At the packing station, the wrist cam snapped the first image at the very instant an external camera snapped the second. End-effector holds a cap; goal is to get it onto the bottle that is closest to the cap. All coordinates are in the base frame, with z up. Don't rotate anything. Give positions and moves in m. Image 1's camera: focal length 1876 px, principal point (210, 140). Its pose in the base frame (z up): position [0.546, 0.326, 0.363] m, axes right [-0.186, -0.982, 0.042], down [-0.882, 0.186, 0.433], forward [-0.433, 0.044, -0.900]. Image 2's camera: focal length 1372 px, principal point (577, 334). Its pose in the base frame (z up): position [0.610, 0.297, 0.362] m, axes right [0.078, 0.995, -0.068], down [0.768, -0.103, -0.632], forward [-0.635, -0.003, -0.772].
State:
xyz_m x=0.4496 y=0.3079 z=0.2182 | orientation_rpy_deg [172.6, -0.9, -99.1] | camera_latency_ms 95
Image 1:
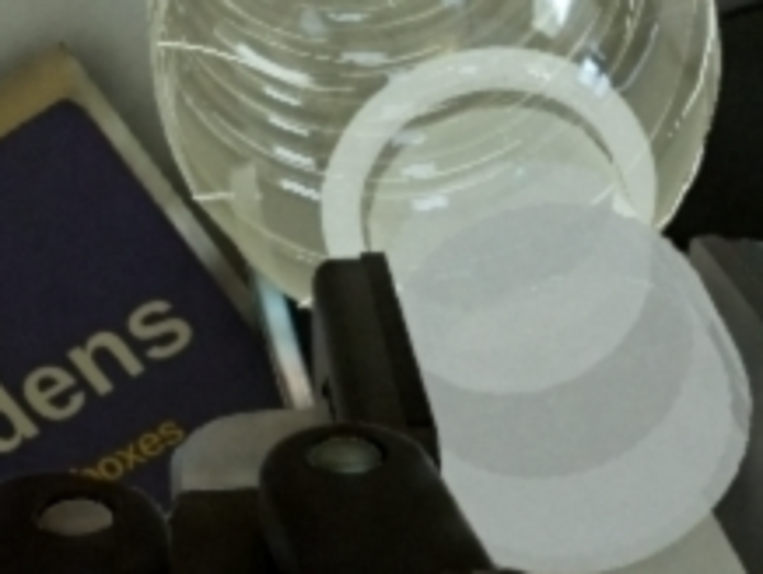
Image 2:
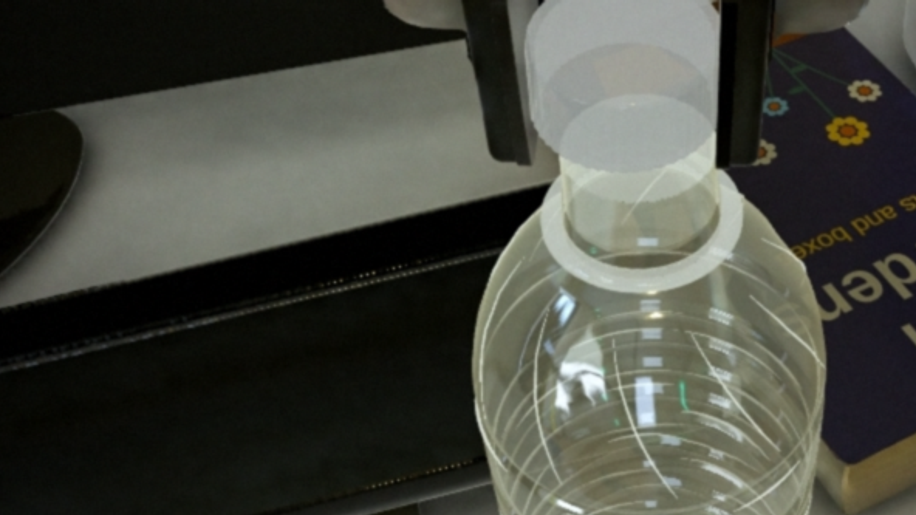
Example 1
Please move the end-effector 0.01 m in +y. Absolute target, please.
x=0.4496 y=0.3179 z=0.2182
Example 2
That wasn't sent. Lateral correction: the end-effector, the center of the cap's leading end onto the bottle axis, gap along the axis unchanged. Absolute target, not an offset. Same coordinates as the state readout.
x=0.4545 y=0.3090 z=0.2182
